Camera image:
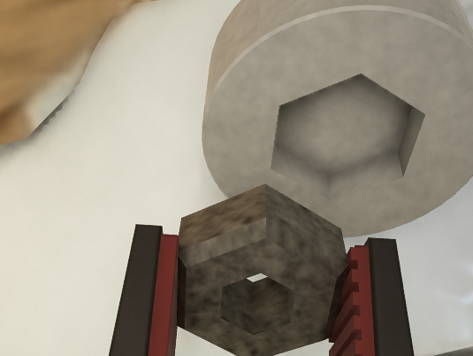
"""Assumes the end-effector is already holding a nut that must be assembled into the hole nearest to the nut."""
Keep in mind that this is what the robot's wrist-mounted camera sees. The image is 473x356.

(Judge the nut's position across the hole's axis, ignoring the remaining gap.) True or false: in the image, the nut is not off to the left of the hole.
False
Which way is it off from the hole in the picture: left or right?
Left
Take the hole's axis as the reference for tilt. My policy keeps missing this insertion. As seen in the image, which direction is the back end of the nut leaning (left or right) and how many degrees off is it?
Right, 2 degrees
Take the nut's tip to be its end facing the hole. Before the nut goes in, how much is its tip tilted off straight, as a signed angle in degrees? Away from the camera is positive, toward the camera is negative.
+11°
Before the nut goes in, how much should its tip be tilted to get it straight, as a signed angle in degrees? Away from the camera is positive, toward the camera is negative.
-11°
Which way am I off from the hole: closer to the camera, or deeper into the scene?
Deeper into the scene.
